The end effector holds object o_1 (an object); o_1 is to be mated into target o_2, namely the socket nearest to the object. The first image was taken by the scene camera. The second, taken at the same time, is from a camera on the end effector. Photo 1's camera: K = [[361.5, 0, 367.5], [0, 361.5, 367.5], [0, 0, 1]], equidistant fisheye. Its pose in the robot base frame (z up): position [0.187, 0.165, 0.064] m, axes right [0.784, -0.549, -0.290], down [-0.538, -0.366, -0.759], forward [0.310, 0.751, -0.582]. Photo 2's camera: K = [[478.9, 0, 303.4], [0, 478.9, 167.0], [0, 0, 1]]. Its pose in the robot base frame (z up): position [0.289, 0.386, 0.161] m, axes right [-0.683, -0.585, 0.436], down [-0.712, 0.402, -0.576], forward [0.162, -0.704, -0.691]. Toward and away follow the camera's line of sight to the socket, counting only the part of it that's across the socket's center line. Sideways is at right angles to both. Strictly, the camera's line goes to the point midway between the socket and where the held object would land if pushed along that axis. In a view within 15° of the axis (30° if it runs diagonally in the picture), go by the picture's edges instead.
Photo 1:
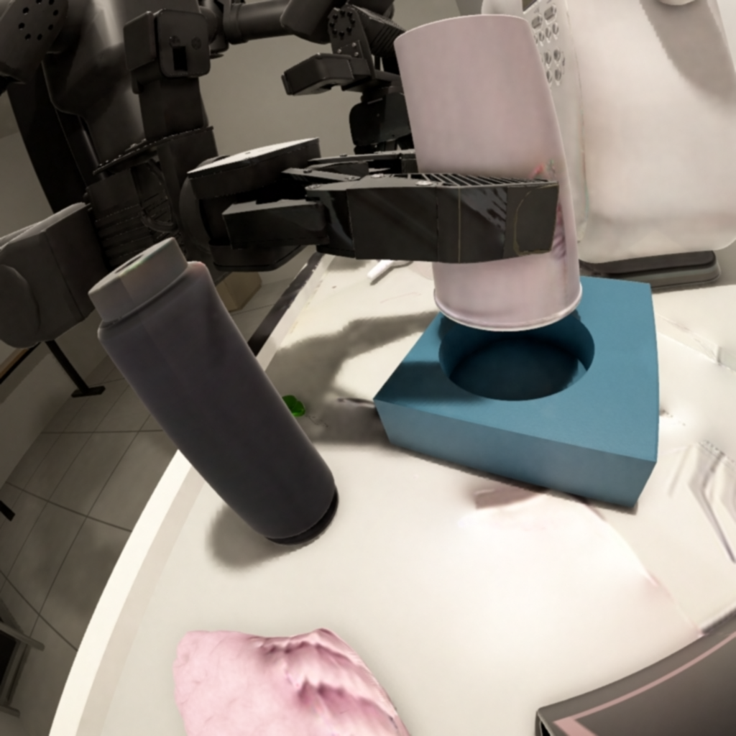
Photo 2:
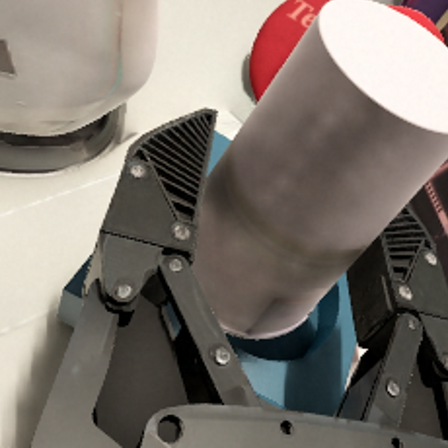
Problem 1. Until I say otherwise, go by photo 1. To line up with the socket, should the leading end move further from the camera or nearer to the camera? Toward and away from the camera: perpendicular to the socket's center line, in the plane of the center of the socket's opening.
nearer
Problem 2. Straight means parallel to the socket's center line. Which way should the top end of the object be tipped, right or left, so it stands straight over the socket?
It should be tipped left.
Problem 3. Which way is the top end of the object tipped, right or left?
It's tipped right.
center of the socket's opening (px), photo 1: [516, 343]
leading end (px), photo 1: [507, 289]
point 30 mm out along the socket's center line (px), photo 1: [511, 287]
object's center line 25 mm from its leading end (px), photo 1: [503, 242]
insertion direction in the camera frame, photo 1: [0.29, 0.76, 0.58]
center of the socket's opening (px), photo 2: [273, 281]
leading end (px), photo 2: [248, 258]
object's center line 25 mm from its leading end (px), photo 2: [270, 229]
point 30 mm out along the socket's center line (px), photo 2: [299, 253]
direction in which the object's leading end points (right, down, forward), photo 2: [-0.44, 0.60, 0.67]
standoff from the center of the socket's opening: 1.85 cm
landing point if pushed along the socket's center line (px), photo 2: [234, 275]
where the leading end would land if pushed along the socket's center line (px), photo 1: [510, 321]
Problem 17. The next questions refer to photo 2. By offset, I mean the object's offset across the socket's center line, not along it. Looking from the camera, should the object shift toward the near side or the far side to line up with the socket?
Far side
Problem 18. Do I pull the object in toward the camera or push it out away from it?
Push it out away from the camera, 11.9 mm.
